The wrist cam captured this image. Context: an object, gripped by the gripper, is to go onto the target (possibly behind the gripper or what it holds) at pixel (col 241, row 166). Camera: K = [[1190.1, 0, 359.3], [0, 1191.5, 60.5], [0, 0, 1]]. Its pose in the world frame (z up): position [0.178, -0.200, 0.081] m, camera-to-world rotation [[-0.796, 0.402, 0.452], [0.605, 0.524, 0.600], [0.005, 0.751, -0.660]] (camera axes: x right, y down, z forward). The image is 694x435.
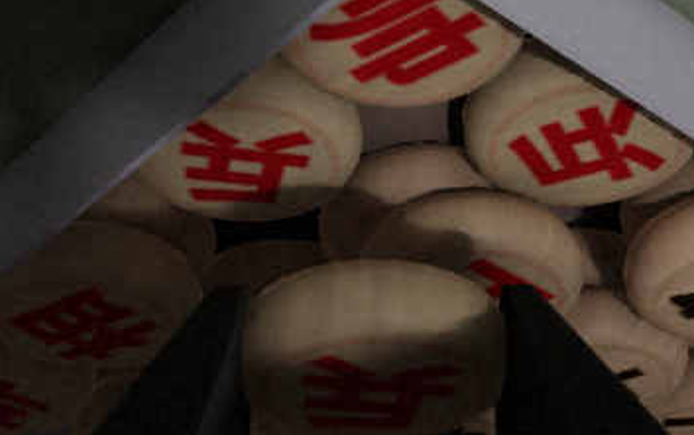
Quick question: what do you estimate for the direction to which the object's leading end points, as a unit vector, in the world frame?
[0.00, 0.00, -1.00]
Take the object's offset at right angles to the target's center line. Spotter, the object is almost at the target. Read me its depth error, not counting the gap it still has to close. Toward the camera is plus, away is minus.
+4.4 mm
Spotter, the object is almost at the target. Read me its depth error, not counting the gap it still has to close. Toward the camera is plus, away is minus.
+4.4 mm
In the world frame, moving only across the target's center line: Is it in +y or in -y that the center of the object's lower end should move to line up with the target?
-y
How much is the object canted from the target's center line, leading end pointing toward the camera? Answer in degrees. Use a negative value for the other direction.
0
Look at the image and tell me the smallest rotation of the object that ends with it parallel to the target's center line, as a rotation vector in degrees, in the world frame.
[0, 0, 0]
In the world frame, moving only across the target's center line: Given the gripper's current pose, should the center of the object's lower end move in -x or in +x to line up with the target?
+x
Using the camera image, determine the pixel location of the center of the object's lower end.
(372, 317)
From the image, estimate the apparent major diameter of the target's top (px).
223
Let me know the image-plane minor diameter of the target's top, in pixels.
132
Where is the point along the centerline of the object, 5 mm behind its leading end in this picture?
(373, 365)
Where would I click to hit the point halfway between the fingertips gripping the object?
(372, 334)
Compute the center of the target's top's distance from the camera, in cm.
13.4 cm
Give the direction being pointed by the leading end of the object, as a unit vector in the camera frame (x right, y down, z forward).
[-0.01, -0.75, 0.66]
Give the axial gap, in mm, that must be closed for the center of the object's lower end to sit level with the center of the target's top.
21.0 mm
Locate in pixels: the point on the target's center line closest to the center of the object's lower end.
(229, 336)
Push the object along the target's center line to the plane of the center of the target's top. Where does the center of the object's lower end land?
(370, 145)
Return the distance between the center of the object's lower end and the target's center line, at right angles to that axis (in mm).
14.8
